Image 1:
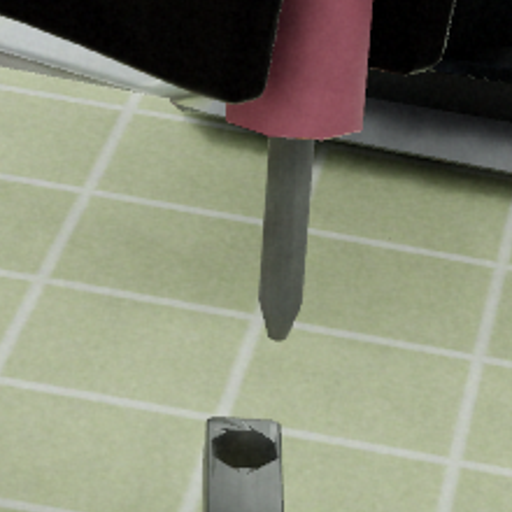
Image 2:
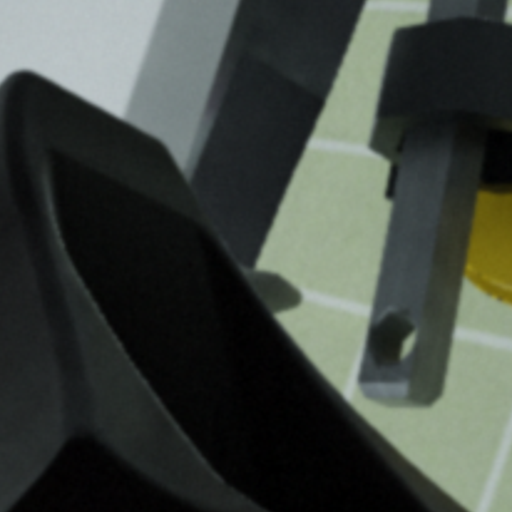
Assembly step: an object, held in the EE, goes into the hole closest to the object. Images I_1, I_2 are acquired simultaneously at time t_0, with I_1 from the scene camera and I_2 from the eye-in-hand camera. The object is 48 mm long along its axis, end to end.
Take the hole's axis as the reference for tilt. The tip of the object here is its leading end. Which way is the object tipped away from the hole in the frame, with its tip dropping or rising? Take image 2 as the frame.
rising
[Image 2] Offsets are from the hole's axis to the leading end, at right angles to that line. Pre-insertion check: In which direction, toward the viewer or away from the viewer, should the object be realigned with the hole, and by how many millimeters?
Toward the viewer, 2 mm
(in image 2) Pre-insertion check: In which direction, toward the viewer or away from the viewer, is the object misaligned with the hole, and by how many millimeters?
Away from the viewer, 2 mm
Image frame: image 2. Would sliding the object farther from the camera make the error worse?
Yes
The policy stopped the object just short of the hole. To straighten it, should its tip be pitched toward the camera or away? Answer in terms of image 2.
Its tip should be pitched toward the camera.
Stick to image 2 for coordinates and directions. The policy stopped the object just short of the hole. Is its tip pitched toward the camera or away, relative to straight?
Its tip is pitched away from the camera.
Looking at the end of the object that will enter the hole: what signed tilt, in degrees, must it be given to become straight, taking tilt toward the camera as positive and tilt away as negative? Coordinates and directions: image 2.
5°
